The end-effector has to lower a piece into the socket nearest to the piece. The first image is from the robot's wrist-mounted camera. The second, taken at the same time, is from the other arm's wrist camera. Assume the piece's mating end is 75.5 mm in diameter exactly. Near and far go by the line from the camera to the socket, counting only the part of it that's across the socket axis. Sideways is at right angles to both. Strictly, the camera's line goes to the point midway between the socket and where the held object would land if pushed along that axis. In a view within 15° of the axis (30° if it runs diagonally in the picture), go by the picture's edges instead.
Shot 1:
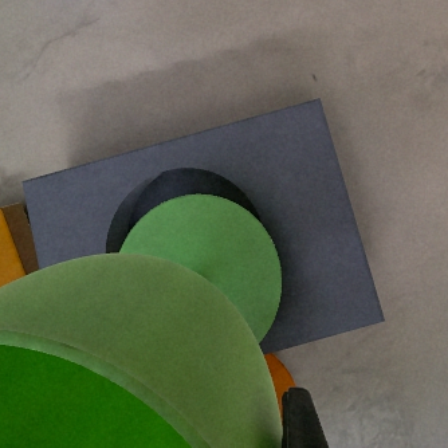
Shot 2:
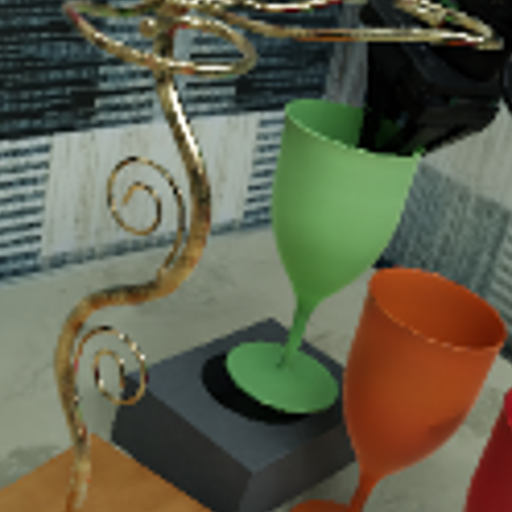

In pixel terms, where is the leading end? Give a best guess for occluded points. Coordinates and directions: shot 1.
(197, 280)
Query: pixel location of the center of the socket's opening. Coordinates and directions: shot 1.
(185, 250)
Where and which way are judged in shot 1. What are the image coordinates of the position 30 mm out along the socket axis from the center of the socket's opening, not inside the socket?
(170, 268)
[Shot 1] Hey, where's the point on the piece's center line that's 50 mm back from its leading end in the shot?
(173, 322)
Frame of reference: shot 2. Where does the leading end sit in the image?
(281, 377)
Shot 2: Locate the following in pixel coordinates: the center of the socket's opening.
(257, 386)
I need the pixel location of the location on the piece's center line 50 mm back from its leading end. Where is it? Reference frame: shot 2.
(304, 307)
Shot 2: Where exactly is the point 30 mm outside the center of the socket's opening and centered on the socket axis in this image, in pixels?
(270, 346)
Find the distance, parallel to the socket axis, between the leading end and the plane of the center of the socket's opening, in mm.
12.5 mm
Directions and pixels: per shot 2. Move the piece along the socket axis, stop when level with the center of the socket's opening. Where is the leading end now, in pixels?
(276, 394)
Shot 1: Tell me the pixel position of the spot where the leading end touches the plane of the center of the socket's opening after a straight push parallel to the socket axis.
(202, 271)
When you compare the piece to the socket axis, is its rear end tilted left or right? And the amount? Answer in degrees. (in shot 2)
0 degrees
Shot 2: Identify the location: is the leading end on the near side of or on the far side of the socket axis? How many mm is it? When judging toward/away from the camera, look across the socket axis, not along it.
Near side, 0.6 mm
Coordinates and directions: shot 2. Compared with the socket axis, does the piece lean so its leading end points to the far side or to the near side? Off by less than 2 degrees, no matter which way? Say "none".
none
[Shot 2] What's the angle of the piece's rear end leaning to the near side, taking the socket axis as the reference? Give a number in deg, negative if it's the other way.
-1
